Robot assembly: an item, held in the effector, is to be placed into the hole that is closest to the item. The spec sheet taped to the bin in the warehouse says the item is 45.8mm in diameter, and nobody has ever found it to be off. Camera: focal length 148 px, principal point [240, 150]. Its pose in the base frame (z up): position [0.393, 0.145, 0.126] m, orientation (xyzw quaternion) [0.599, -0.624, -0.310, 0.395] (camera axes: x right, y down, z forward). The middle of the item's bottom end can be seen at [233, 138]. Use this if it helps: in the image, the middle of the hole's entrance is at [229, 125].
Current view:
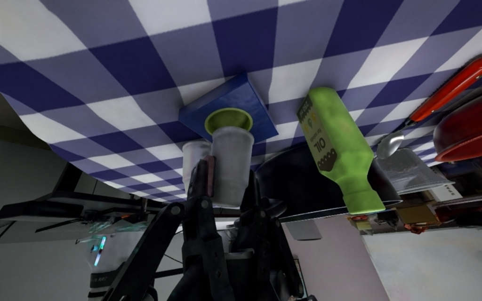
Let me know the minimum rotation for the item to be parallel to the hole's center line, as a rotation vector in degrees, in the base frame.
[12, 3, 0]
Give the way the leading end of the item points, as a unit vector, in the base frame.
[0.05, -0.20, -0.98]
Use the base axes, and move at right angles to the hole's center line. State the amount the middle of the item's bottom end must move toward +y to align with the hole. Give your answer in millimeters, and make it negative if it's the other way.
3.2
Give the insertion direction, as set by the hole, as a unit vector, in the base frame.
[0.00, 0.00, -1.00]
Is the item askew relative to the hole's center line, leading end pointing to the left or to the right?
Right
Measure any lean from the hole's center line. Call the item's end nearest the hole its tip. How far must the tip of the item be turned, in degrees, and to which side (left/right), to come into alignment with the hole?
12 degrees, left
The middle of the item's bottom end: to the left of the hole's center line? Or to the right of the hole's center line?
Right
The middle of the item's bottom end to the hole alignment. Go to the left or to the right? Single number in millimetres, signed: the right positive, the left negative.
-3.0
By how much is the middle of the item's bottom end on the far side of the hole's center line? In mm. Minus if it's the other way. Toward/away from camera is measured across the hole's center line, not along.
5.6
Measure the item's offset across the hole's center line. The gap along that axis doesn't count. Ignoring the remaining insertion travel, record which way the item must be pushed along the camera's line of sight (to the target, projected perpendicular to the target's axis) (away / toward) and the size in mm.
Toward, 5.6 mm
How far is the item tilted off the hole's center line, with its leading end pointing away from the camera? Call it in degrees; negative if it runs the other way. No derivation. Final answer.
-2
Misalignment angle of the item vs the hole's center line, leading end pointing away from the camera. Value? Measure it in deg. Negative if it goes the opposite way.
-2
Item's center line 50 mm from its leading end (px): [227, 183]
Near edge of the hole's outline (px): [227, 110]
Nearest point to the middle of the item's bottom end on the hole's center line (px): [230, 136]
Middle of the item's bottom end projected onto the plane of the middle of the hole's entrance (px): [232, 128]
